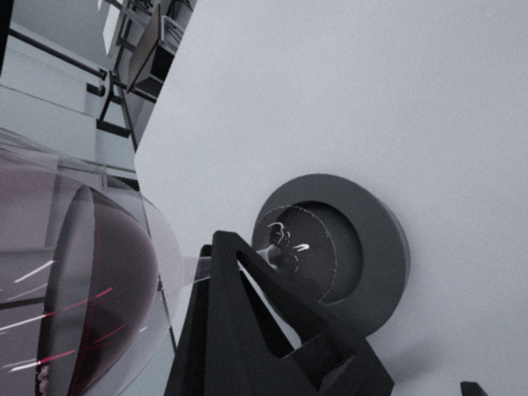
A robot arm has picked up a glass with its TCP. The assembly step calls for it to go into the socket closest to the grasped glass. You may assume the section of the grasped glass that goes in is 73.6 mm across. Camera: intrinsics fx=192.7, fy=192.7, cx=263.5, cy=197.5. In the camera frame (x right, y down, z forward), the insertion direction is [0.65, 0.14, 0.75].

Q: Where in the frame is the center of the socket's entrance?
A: [307, 250]
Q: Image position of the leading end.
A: [287, 254]
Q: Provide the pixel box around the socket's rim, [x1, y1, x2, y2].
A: [268, 200, 362, 306]
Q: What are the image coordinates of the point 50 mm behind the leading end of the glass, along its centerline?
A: [241, 261]
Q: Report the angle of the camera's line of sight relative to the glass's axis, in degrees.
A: 31°
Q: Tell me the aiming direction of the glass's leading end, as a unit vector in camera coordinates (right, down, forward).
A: [0.60, 0.15, 0.78]
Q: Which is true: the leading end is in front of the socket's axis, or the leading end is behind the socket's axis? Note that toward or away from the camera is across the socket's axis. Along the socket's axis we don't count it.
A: behind
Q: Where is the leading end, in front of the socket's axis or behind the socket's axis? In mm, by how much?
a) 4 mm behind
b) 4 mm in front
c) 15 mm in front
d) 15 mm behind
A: d
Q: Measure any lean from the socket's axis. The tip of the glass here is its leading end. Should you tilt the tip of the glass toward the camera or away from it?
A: toward
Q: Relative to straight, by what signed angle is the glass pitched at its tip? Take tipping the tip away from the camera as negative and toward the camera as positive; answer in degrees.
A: -3°
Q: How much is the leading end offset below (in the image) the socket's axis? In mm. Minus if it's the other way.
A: 0
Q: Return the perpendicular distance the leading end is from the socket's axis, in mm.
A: 15 mm
